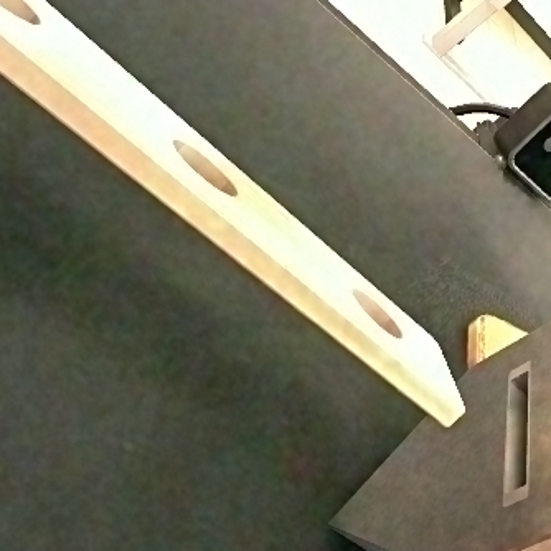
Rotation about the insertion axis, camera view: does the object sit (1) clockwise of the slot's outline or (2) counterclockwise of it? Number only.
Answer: 2

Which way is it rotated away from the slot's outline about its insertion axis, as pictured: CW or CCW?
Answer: CCW

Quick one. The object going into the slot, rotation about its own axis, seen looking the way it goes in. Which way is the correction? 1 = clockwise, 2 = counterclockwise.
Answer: 1

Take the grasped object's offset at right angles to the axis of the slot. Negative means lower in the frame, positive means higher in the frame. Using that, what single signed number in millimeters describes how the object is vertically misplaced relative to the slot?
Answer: -2.7 mm

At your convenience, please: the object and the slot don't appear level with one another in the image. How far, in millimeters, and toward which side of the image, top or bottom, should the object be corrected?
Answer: Toward the top, 2.7 mm

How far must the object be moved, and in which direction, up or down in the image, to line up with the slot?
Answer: 2.7 mm up

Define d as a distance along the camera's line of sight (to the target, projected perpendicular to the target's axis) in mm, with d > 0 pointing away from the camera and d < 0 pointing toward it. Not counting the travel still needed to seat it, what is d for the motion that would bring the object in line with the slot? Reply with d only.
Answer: -1.6

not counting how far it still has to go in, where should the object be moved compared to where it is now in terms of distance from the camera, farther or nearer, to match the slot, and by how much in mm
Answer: nearer, 1.6 mm
